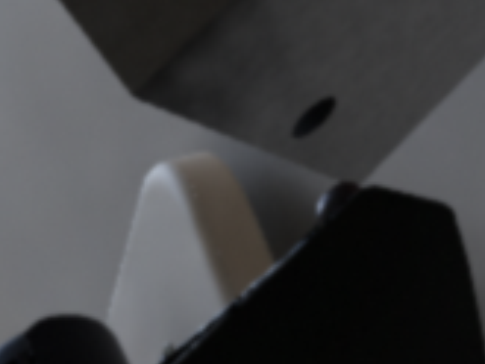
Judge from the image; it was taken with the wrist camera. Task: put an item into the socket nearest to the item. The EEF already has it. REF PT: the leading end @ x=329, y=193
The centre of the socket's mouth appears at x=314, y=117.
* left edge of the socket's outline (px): x=293, y=136
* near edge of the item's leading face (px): x=326, y=190
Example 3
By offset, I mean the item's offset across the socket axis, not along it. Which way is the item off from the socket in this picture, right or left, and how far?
Left, 4.5 mm
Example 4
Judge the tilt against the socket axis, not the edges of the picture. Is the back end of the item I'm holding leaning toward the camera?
No.
